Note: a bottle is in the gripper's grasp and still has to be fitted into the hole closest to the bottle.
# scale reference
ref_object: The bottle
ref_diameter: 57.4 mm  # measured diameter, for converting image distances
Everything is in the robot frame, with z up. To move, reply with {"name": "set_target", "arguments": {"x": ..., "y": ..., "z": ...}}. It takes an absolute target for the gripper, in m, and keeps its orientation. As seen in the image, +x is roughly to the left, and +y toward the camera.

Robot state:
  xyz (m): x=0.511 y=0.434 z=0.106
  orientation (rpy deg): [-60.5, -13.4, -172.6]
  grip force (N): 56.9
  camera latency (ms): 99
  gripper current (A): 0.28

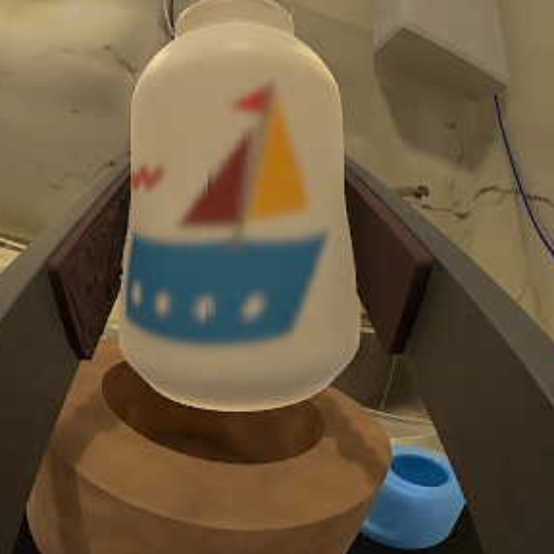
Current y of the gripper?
0.434
